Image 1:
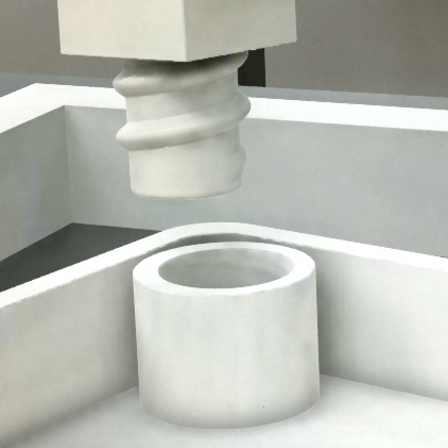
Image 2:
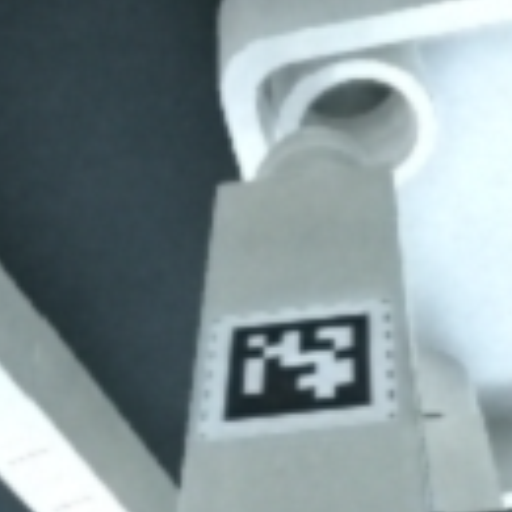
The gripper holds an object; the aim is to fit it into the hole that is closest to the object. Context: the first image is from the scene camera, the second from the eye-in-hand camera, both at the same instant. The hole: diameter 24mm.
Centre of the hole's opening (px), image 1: (225, 268)
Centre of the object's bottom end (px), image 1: (187, 191)
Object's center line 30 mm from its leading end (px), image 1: (178, 24)
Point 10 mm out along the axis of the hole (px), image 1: (223, 214)
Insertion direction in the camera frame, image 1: [0.03, 0.96, 0.29]
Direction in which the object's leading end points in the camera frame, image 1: [0.04, 0.98, 0.21]
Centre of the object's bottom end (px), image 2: (316, 169)
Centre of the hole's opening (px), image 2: (359, 132)
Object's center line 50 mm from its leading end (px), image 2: (317, 329)
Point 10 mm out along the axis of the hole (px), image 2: (363, 159)
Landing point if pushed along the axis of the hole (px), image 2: (312, 135)
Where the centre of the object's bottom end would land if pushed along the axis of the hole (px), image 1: (190, 258)

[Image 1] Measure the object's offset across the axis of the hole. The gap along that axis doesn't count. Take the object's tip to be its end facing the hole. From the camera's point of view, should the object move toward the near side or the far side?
Toward the near side.

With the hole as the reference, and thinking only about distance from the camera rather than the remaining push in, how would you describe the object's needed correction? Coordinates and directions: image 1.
Closer to the camera

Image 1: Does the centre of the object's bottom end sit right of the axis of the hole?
No

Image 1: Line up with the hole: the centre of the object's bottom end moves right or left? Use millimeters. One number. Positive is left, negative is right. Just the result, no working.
-6.2

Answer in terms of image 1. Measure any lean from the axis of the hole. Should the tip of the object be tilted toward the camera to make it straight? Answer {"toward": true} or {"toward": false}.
{"toward": false}

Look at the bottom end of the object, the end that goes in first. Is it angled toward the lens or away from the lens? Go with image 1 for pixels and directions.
toward
